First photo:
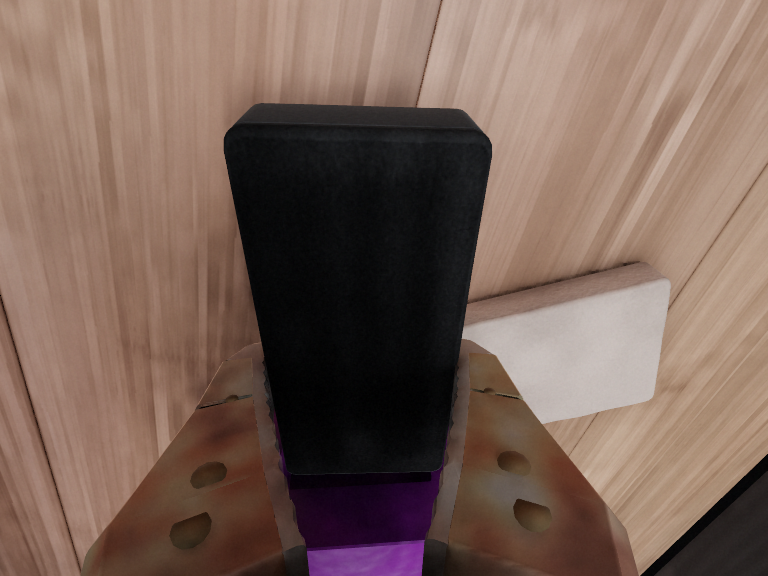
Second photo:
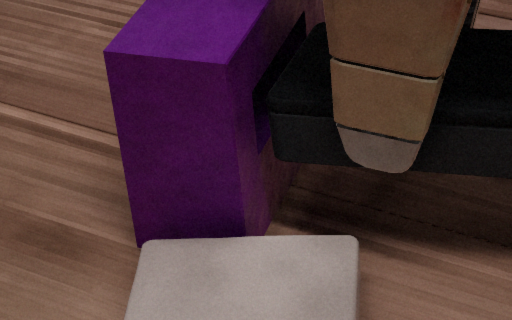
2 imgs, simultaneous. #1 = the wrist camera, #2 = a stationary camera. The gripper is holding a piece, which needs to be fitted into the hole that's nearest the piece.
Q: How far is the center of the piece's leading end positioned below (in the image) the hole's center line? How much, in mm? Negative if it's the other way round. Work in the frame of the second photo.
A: 2.5
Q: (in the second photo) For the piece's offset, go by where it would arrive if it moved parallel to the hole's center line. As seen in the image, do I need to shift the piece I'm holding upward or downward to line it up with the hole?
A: upward
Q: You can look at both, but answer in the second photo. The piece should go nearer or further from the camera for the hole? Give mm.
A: Further, 4.0 mm.
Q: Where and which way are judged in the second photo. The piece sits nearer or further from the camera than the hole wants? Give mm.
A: Nearer, 4.0 mm.
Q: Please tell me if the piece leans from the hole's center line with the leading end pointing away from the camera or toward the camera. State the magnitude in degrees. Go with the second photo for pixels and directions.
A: Away, 2°
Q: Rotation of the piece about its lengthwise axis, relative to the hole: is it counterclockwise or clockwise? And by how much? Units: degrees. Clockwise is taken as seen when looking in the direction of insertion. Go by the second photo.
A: Clockwise, 2°
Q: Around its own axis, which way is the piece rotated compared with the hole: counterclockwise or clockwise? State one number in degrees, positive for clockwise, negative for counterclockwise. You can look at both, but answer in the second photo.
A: 2
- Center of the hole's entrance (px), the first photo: [354, 455]
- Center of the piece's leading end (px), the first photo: [365, 446]
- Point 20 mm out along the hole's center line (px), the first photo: [353, 423]
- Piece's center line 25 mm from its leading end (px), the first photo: [365, 406]
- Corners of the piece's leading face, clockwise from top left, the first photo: [299, 421], [430, 418], [439, 473], [291, 477]
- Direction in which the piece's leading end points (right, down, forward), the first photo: [-0.02, 0.82, 0.57]
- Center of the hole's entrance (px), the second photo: [282, 80]
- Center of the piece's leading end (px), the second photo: [293, 88]
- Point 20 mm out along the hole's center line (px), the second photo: [333, 86]
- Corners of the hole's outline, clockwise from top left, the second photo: [304, 9], [309, 70], [258, 156], [251, 92]
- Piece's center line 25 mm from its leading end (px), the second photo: [357, 92]
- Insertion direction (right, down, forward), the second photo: [-0.94, -0.12, 0.32]
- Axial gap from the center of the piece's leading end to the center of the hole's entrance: 6.0 mm
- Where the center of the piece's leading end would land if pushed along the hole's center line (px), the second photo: [278, 86]
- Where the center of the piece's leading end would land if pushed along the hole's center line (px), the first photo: [365, 455]
